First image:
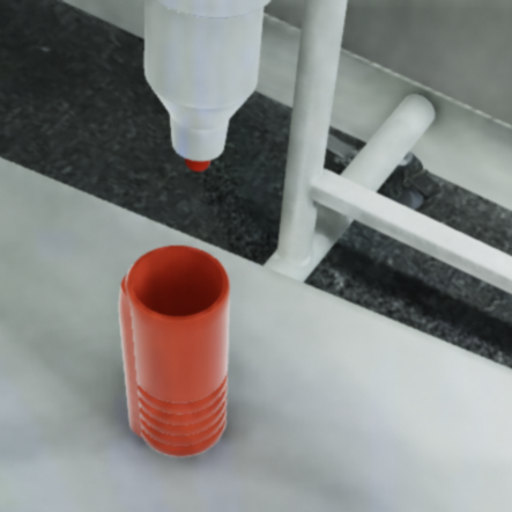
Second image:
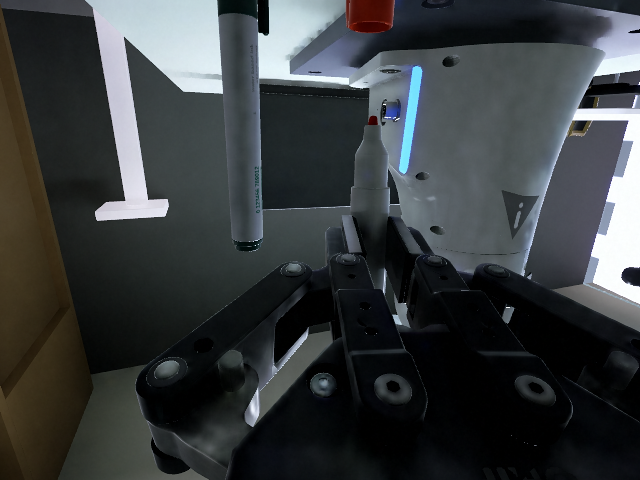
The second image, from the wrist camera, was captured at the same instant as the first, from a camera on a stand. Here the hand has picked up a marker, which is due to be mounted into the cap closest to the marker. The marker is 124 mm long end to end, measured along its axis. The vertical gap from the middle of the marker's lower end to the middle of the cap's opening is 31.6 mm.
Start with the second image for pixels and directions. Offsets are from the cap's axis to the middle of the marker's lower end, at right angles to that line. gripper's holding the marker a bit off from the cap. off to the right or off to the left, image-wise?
to the right

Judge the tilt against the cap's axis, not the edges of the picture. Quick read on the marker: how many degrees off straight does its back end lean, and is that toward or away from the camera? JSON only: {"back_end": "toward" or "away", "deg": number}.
{"back_end": "toward", "deg": 4}

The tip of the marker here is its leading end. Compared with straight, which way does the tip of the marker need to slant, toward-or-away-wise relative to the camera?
Toward the camera

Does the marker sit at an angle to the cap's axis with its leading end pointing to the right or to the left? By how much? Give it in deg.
1° left

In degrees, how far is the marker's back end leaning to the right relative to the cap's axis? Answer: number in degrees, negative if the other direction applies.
1

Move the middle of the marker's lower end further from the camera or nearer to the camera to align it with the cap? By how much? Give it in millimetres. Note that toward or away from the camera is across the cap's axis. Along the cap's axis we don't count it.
4.9 mm nearer

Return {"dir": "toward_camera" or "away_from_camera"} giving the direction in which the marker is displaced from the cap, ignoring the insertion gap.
{"dir": "away_from_camera"}
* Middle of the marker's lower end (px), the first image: (197, 167)
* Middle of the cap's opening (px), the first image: (178, 282)
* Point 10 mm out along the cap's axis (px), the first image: (177, 241)
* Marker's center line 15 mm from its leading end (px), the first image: (201, 80)
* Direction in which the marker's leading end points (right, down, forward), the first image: [-0.21, 0.64, 0.74]
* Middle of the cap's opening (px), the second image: (370, 26)
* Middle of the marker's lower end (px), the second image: (373, 115)
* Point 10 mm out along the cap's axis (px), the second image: (368, 56)
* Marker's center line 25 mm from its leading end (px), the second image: (370, 175)
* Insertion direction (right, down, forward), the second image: [0.01, -0.95, -0.31]
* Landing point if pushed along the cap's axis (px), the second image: (378, 30)
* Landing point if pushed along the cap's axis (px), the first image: (195, 307)
